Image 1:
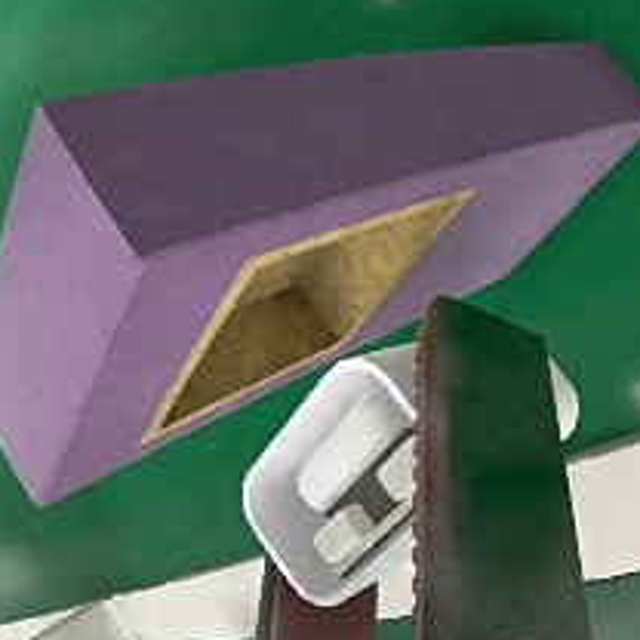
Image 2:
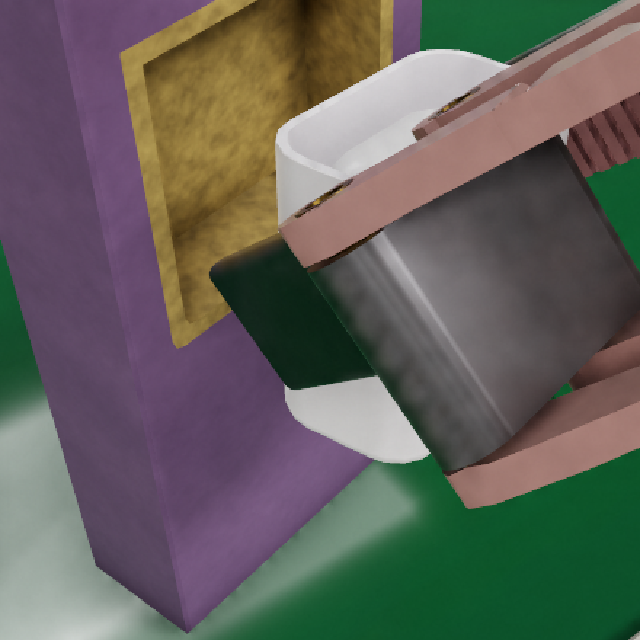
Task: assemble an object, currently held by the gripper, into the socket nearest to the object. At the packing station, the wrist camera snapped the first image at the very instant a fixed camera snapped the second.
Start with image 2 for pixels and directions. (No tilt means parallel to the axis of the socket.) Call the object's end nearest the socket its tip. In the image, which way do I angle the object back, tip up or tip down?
Tip up

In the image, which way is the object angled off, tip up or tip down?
Tip down

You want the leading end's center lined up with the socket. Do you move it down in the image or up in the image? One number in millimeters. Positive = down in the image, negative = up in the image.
-7

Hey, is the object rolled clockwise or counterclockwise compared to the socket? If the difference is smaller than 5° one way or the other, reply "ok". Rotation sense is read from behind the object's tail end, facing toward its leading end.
clockwise

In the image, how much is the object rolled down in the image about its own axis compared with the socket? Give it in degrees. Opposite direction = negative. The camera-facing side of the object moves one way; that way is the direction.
-9

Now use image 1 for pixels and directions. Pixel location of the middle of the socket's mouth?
(307, 313)

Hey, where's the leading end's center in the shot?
(372, 395)

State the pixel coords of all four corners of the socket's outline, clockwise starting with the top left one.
(256, 267), (461, 198), (339, 342), (156, 431)

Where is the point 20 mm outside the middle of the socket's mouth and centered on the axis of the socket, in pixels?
(375, 402)

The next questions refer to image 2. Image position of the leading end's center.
(348, 224)

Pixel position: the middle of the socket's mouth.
(280, 134)

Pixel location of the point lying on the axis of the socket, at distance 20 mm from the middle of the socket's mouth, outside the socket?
(379, 191)

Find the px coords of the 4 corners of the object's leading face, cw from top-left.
(267, 131), (422, 47), (410, 294), (275, 399)

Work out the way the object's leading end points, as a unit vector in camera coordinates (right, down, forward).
[-0.87, -0.39, 0.31]

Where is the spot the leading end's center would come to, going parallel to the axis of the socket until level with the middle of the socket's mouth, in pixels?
(262, 173)

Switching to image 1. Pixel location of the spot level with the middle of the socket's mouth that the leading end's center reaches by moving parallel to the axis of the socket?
(315, 320)

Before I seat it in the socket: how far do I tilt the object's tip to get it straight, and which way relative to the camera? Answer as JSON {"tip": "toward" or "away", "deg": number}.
{"tip": "toward", "deg": 7}

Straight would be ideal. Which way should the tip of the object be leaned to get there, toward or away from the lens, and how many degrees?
Toward the lens, 7°
